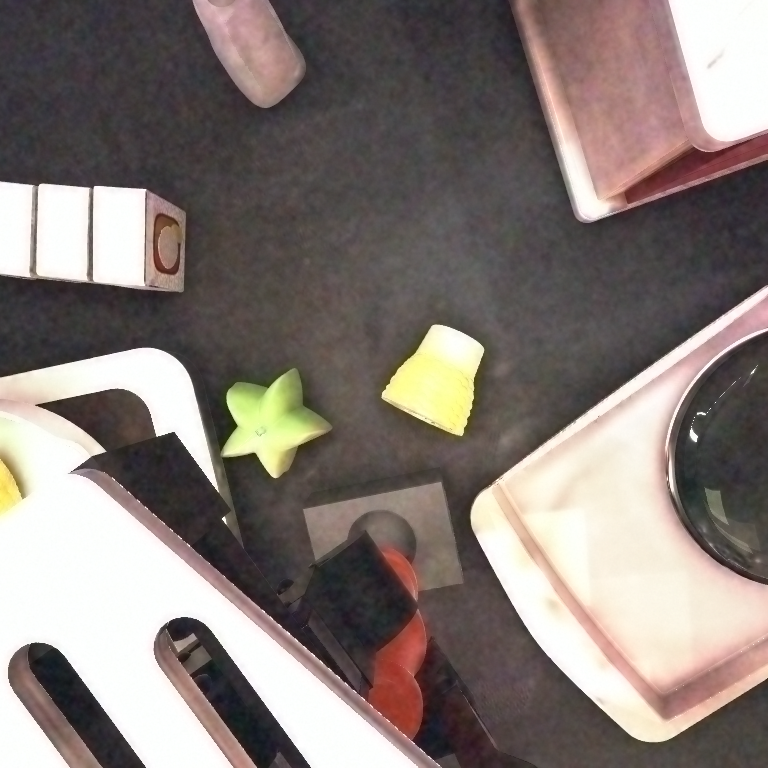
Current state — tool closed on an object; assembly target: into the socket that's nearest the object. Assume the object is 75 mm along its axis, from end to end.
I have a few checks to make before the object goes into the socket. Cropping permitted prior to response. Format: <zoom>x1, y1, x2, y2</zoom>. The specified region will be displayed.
<zoom>180, 418, 530, 768</zoom>
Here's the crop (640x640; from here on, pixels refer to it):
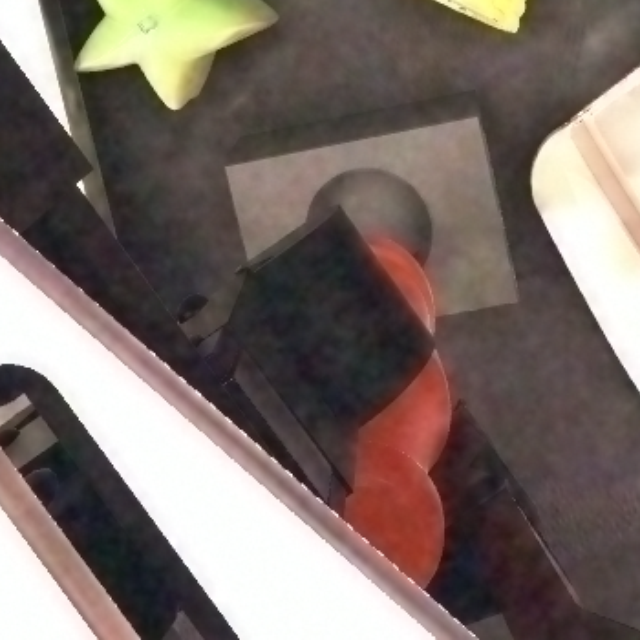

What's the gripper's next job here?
Tilt the object's rear end 3° left and 5° away from the camera, pivoting on its leading end. Move the object 0.6 mm left. Then slide it straight in.
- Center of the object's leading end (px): (361, 303)
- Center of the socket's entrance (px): (368, 231)
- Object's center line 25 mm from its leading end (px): (361, 361)
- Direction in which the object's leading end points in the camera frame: [-0.01, -0.04, 1.00]
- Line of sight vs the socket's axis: 24°
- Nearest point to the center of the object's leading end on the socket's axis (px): (358, 301)
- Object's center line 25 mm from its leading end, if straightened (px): (352, 371)
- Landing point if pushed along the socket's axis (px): (371, 232)
